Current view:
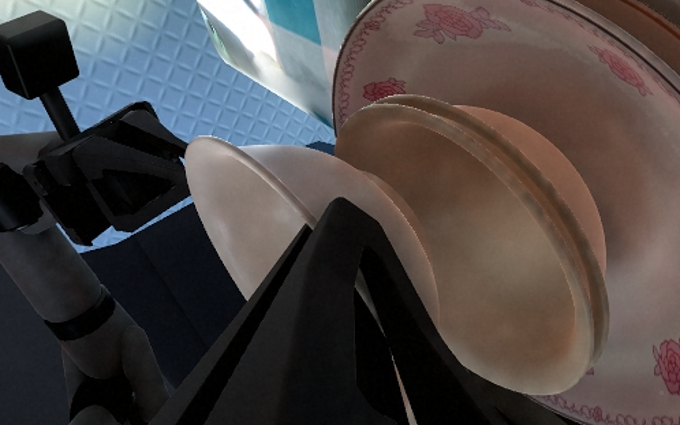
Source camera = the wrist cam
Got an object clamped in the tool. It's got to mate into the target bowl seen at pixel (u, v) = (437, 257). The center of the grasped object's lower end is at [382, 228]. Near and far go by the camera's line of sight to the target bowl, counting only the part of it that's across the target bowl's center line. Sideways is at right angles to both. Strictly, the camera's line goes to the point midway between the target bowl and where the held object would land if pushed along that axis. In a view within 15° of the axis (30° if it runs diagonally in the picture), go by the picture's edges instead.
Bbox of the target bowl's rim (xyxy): [340, 117, 577, 383]
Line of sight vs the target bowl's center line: 63°
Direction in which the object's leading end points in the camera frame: [0.73, -0.52, 0.44]
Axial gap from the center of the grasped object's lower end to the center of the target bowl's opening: 6.2 mm
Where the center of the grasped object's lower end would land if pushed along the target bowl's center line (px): [394, 219]

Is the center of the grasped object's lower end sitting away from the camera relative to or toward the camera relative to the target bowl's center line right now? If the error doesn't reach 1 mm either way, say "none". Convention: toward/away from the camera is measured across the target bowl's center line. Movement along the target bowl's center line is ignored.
Away

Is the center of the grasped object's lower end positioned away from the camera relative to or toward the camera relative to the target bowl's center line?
Away

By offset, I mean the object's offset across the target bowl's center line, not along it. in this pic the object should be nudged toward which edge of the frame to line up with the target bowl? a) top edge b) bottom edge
b

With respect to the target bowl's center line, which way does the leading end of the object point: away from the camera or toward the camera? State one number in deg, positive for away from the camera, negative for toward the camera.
3

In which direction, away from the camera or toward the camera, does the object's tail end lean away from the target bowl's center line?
Toward
